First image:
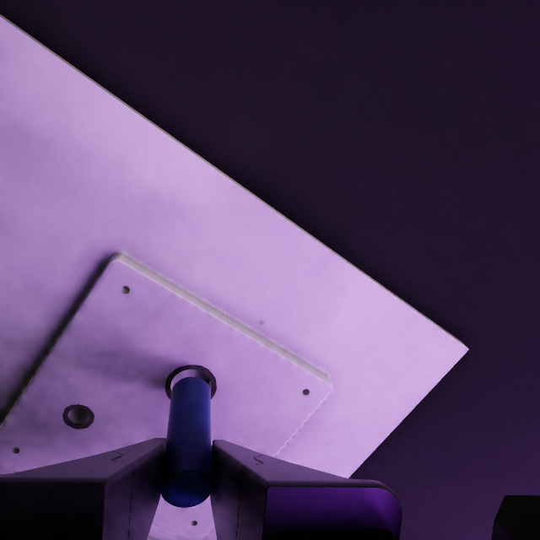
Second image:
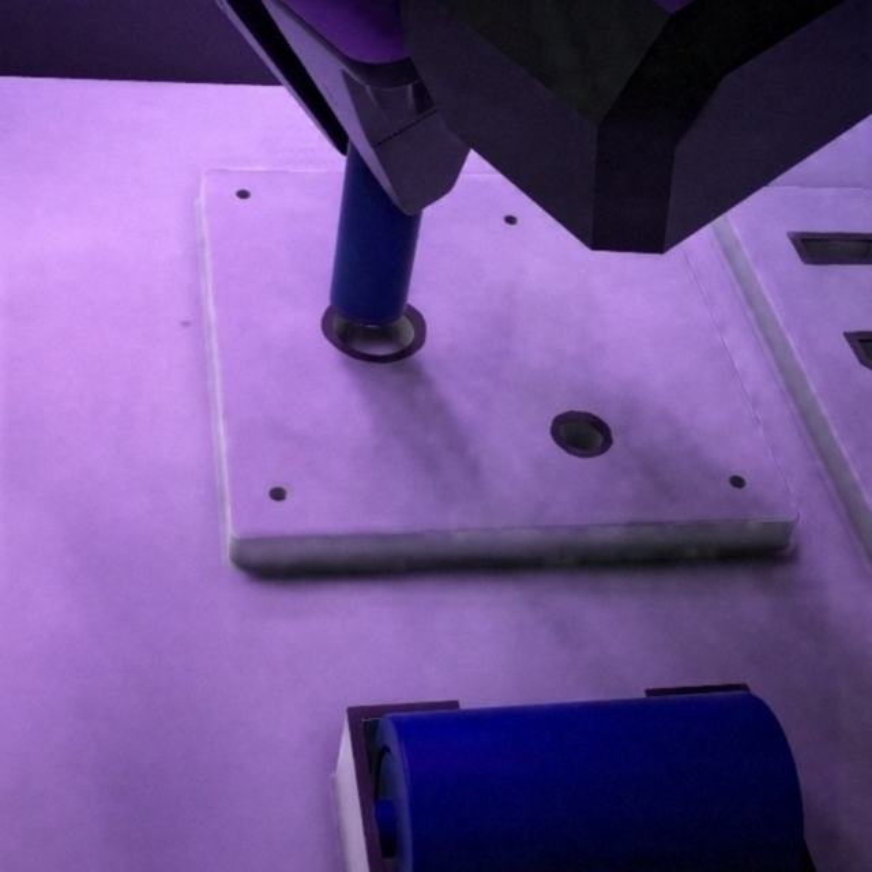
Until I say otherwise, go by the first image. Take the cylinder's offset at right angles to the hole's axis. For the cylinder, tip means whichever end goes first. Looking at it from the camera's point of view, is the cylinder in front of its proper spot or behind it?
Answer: front
